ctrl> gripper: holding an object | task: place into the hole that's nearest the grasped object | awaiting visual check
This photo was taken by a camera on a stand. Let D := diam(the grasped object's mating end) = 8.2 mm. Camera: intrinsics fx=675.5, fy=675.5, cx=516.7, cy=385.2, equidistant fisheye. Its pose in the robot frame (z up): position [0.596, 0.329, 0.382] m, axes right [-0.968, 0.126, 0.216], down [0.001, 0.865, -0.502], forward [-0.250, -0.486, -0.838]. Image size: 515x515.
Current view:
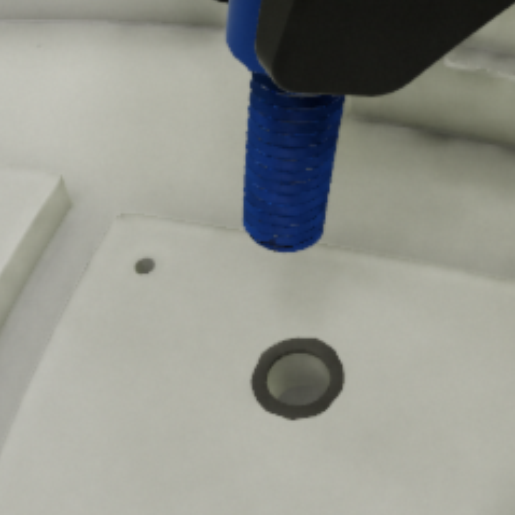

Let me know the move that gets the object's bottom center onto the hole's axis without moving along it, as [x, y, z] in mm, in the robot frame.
[-0.1, 0.0, 0.0]
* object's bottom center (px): (283, 224)
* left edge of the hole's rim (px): (265, 380)
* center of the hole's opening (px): (298, 376)

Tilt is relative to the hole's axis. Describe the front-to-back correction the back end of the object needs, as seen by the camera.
Leaning toward the camera
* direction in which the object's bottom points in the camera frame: [-0.31, 0.56, 0.77]

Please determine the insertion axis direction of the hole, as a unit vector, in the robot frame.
[0.00, 0.00, -1.00]
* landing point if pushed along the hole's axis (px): (297, 376)
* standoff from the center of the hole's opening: 29.5 mm

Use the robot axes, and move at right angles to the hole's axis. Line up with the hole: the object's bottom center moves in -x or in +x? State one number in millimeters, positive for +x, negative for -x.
-0.1
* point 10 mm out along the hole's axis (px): (293, 334)
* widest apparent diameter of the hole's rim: 64 px
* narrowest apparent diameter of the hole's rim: 56 px
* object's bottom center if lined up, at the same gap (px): (284, 224)

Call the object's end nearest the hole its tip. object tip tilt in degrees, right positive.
-7
